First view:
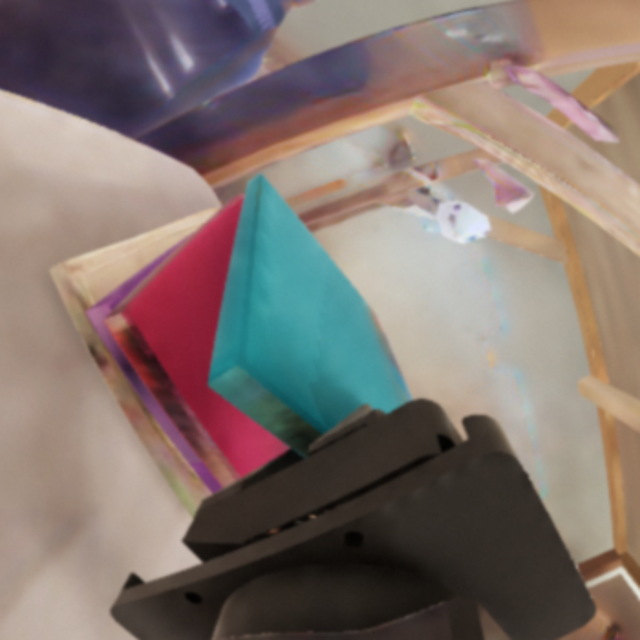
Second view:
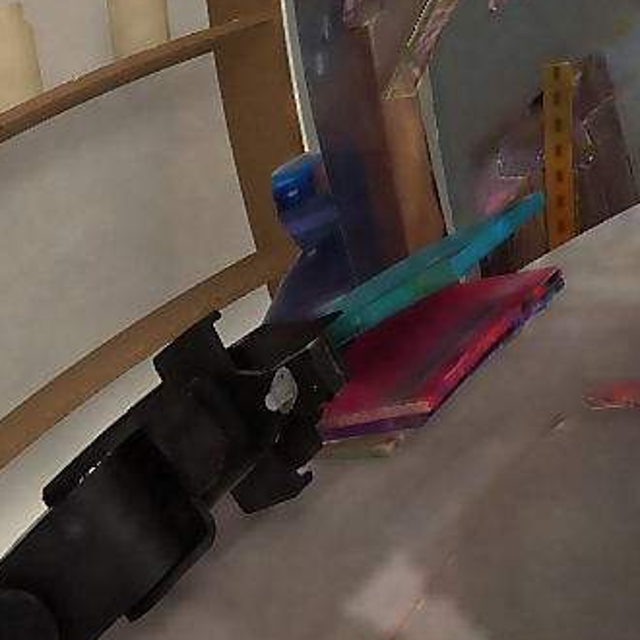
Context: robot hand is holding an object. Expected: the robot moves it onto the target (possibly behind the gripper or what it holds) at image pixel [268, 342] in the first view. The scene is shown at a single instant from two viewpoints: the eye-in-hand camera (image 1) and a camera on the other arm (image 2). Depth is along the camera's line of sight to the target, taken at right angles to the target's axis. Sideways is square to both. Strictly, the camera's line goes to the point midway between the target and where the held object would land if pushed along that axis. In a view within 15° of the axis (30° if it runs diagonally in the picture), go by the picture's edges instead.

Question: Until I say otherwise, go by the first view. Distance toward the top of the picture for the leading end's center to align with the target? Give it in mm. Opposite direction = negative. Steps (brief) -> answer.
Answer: Leading end at x=329, y=340, target at x=268, y=342
Gap along the axis ≈ 33.0 mm
Pushed straight on, it lands at x=272, y=358
Its miss has a component of 16.5 px toward the bottom of the picture
Scale that way ≈ 1.81 px/mm
Offset = 16.5 / 1.81 = 9.1 mm
Answer: 9.1
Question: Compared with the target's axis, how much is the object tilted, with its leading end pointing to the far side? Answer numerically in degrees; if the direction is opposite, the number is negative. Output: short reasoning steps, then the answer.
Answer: If it were straight, the object would be seen about 82° from end-on
It's seen about 76° from end-on
Its back end leans 82 - 76 = 6° to the near side, so its leading end points to the far side
Answer: 6
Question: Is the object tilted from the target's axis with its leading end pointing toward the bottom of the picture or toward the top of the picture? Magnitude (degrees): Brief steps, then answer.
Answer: Leading end at x=329, y=340
10 mm back along its center line: x=344, y=330
If it were straight, that would be at x=346, y=334
The difference has a component of 4.5 px toward the top of the picture
At about 1.87 px/mm, that's 4.5 / 1.87 = 2.4 mm
Its back end leans asin(2.4 / 10) = 14° that way, so its leading end points toward the bottom of the picture
Answer: Down, 14°
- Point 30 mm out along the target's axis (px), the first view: x=318, y=326
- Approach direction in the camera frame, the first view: [-0.94, 0.31, 0.13]
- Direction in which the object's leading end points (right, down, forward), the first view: [-0.82, 0.53, 0.20]
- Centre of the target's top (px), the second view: x=405, y=337
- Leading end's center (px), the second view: x=399, y=292
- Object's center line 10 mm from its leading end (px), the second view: x=393, y=279
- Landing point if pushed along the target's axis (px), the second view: x=411, y=338
